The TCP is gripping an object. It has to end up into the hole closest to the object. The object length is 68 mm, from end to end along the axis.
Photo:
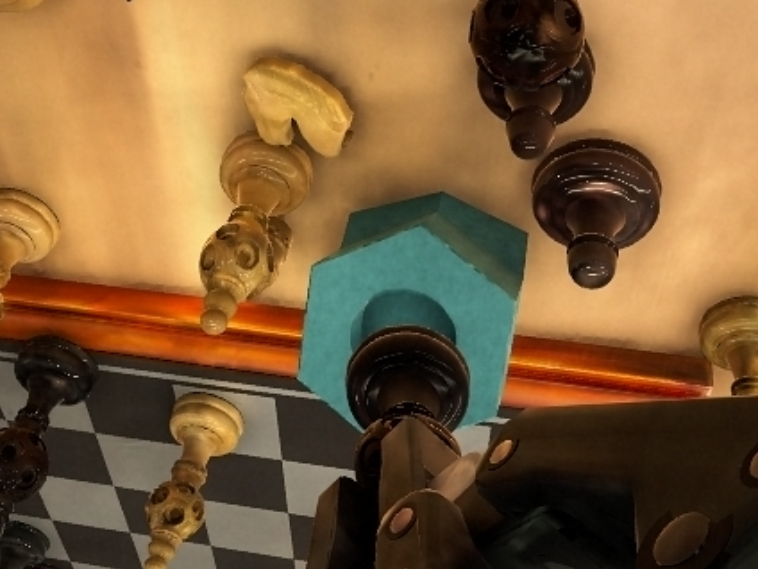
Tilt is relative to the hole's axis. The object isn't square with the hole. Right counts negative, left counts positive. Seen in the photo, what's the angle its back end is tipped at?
-9.4°

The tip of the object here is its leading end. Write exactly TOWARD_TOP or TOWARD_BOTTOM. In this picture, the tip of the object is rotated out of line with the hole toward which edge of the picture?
TOWARD_TOP

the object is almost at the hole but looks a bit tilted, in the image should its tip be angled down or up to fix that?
its tip should be angled down.

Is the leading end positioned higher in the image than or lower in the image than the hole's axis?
higher

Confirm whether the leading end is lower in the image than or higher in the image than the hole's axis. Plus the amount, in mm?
1.6 mm higher
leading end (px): (407, 380)
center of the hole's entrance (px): (402, 341)
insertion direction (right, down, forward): [0.23, -0.19, 0.95]
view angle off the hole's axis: 15.5 degrees
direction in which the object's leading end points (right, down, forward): [0.07, -0.34, 0.94]
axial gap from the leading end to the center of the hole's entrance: 47.7 mm
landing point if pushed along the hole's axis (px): (435, 337)
